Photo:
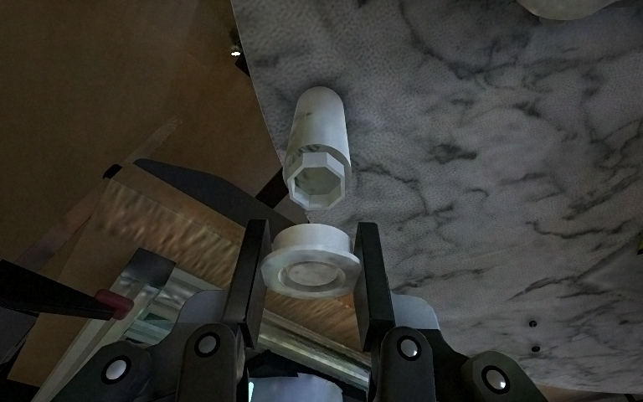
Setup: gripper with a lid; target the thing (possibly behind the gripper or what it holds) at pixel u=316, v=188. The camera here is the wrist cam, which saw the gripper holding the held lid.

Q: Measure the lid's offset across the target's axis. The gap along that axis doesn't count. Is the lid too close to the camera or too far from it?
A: Too far

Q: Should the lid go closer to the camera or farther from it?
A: Closer

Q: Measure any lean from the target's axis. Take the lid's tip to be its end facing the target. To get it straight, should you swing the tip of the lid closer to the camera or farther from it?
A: farther

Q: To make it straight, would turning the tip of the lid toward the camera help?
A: No
